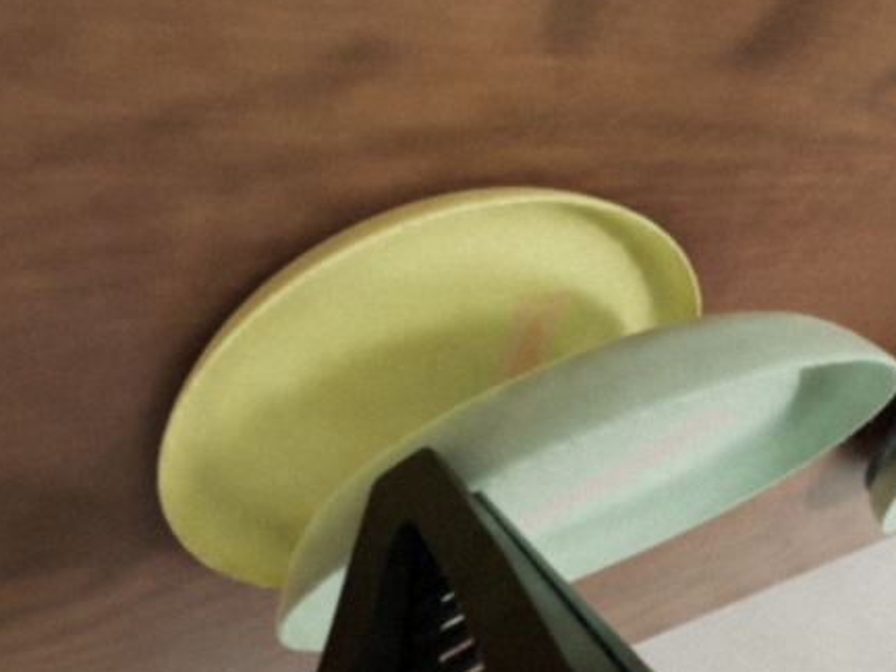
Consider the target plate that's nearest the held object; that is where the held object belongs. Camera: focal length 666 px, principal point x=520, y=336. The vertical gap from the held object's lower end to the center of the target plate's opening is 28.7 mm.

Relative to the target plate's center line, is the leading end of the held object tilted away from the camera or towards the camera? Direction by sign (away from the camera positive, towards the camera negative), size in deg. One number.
-12
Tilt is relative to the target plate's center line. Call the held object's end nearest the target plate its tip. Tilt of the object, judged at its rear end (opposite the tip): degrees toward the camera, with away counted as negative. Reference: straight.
-12°
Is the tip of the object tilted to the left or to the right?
The tip is tilted to the right.
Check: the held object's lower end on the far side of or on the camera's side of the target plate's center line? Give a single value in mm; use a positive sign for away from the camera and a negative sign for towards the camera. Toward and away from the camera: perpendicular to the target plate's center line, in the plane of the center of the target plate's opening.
-2
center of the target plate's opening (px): x=467, y=434
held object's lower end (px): x=571, y=460
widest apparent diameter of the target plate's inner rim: 570 px
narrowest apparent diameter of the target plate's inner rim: 323 px
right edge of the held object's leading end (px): x=805, y=361
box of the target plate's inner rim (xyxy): [167, 204, 696, 588]
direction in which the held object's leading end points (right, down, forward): [-0.36, -0.82, 0.45]
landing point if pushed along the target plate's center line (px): x=532, y=395
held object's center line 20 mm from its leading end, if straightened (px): x=603, y=513
